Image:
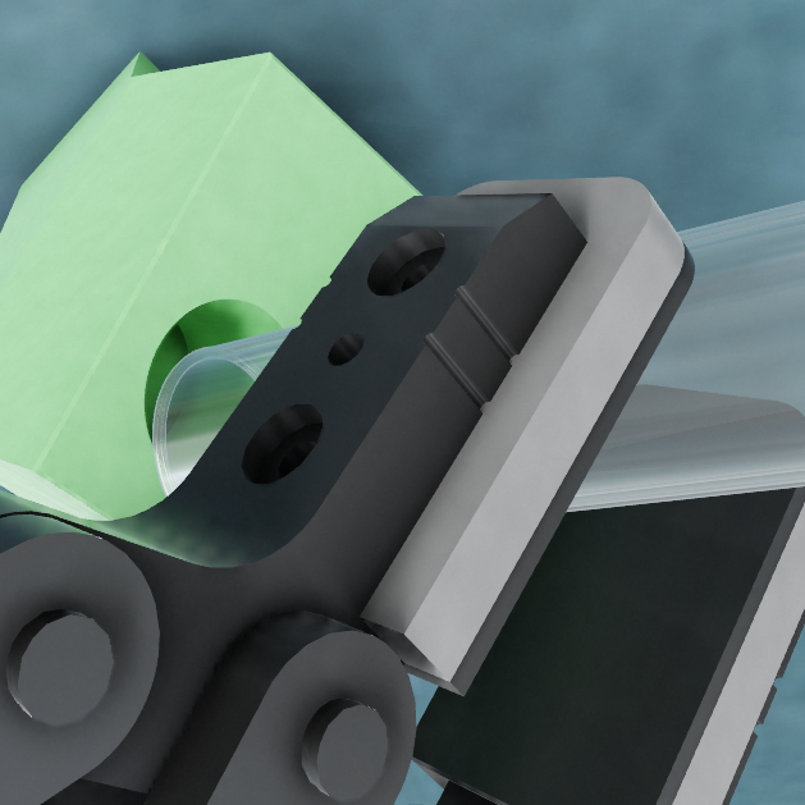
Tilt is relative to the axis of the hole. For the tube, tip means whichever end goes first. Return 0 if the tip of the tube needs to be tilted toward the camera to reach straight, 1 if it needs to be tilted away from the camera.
1
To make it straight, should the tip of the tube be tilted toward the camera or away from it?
The tip should be tilted 9° away from the camera.
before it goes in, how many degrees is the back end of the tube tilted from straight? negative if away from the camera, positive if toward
-9°
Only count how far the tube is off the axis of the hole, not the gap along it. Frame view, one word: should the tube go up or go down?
up
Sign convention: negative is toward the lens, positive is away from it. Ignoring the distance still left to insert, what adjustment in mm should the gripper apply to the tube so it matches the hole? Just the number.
5
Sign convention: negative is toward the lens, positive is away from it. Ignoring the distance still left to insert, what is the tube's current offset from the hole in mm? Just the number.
-5
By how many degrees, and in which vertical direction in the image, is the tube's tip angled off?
16° down
